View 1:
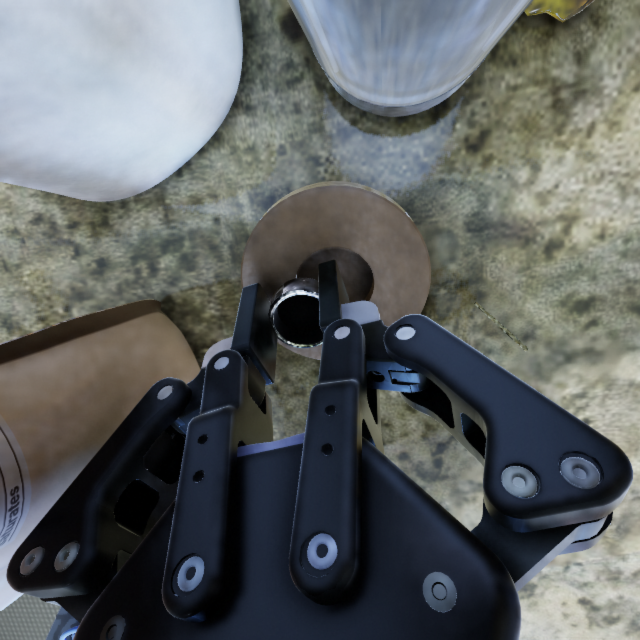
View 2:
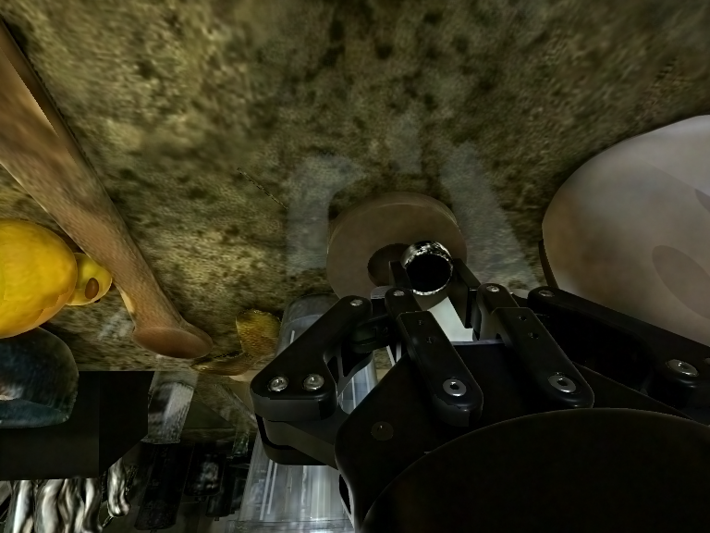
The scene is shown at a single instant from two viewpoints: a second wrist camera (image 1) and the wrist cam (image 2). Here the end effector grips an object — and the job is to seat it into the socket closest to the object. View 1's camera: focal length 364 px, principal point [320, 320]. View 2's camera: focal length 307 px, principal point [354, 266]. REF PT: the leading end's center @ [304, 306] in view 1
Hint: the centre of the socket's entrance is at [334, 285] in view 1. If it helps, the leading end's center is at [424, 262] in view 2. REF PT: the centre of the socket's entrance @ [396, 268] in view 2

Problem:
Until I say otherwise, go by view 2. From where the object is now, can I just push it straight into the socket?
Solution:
No. Tilt the object's back end 3° away from the viewer, pivoting on its leading end. Shift the object 16 mm to the left. Then slide it straight in.
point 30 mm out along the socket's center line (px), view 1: [333, 320]
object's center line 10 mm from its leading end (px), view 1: [302, 319]
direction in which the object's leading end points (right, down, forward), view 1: [0.01, -0.54, 0.84]
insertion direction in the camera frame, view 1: [0.05, -0.50, 0.87]
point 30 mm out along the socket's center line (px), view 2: [403, 304]
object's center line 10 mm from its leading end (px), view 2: [427, 272]
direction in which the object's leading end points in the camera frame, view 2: [0.01, -0.53, 0.85]
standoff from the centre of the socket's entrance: 3 mm
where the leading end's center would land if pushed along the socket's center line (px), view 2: [423, 260]
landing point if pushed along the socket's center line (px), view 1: [304, 304]
